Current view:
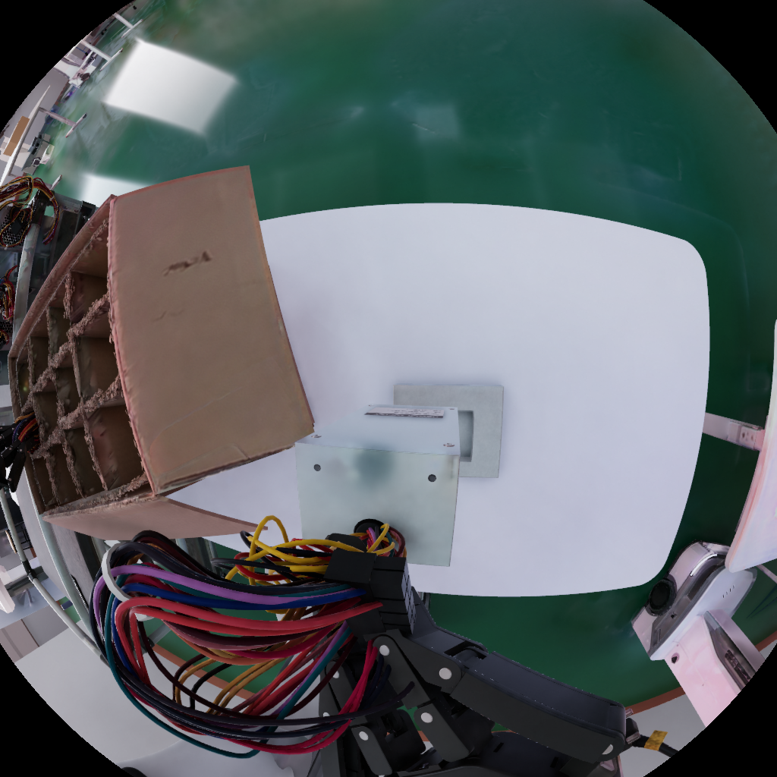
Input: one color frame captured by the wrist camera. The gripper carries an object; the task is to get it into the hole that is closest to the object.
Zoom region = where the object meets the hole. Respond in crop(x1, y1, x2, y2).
crop(140, 347, 570, 777)
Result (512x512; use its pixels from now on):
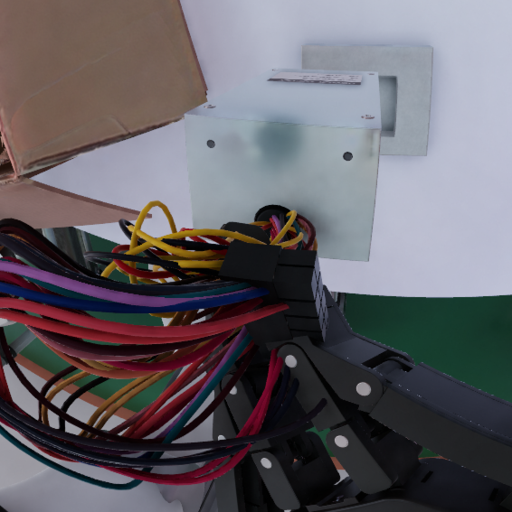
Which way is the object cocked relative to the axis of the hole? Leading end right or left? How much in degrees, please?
0 deg
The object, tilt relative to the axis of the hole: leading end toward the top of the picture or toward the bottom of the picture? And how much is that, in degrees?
0 deg
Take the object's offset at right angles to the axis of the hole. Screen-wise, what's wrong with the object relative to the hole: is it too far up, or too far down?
It's too far up on the screen.
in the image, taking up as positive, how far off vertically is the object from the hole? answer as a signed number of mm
+21.1 mm
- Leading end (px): (323, 109)
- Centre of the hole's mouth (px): (355, 106)
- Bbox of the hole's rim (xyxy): [315, 74, 398, 137]
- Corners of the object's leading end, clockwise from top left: (273, 67), (378, 71), (373, 149), (273, 143)
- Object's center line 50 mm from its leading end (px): (313, 127)
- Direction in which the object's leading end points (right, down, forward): [0.20, -0.09, 0.98]
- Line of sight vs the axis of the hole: 14 deg
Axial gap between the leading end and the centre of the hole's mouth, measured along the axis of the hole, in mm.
Hard to tell when looking along the axis: roughly 67 to 108 mm. A look from the side would help.
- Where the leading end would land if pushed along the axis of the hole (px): (335, 86)
